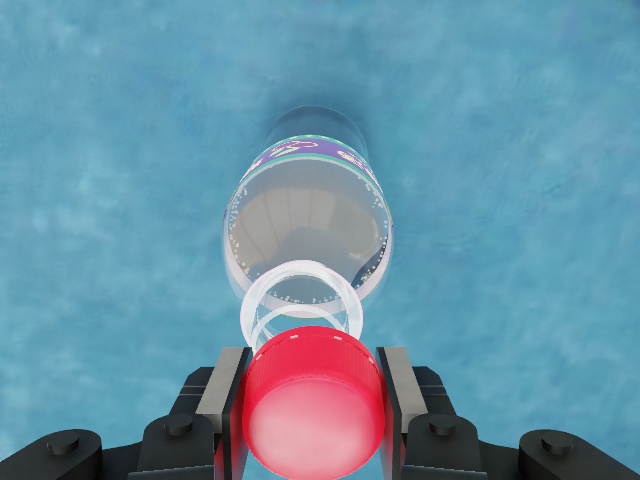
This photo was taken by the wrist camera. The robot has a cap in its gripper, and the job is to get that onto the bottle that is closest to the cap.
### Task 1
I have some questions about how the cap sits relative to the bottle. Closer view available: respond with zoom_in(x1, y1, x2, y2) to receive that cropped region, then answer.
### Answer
zoom_in(190, 250, 400, 460)
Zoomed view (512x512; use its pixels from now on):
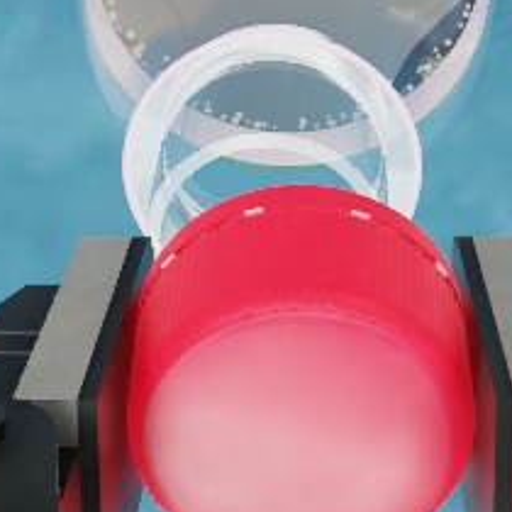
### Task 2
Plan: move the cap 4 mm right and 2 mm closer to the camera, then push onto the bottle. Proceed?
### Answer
Not yet. That move goes the wrong way. Tilt the cap's rear end 4° closer to the camera, pivoting on its leading end. Move the cap 4 mm left and 2 mm closer to the camera. Then push it straight on.
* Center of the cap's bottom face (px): (300, 323)
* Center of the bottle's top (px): (266, 244)
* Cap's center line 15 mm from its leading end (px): (301, 429)
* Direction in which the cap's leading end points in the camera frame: [-0.01, -0.40, 0.92]
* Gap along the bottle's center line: 11 mm
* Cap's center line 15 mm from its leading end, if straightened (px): (297, 418)
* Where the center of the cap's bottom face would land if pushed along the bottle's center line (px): (303, 263)
